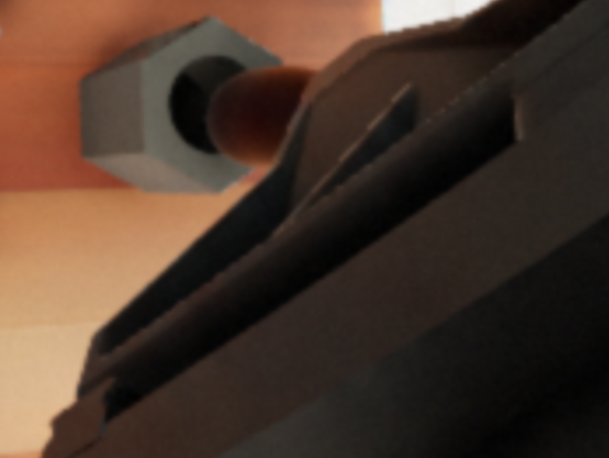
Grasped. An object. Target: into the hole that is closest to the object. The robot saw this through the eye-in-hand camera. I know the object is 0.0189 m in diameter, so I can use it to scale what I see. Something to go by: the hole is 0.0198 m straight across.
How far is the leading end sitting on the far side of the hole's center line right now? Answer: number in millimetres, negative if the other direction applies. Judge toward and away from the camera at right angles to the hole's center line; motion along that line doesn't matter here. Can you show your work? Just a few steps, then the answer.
Leading end at (245, 119), hole at (215, 104)
Gap along the axis ≈ 3.4 mm
Pushed straight in, it lands at (238, 120)
Its miss has a component of 19.8 px to the far side
Scale that way ≈ 4.64 px/mm
Offset = 19.8 / 4.64 = 4.3 mm
Final answer: 4.3

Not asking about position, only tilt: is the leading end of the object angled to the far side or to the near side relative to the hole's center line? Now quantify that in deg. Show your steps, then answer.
If it were straight, the object would be seen about 24° from end-on
It's seen about 22° from end-on
Its rear end leans 24 - 22 = 2° to the near side, so its leading end points to the far side
Final answer: 2° to the far side

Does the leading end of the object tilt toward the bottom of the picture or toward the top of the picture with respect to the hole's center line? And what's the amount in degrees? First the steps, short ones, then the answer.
Leading end at (245, 119)
20 mm back along its center line: (286, 117)
If it were straight, that would be at (289, 113)
The difference has a component of 3.5 px toward the bottom of the picture
At about 5.53 px/mm, that's 3.5 / 5.53 = 0.6 mm
Its rear end leans asin(0.6 / 20) = 2° that way, so its leading end points toward the top of the picture
Final answer: 2° up
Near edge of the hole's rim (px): (169, 111)
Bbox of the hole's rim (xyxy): [169, 54, 261, 154]
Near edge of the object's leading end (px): (204, 125)
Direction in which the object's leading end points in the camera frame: [-0.43, 0.06, 0.90]
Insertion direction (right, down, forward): [-0.45, 0.10, 0.88]
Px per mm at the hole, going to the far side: 4.7
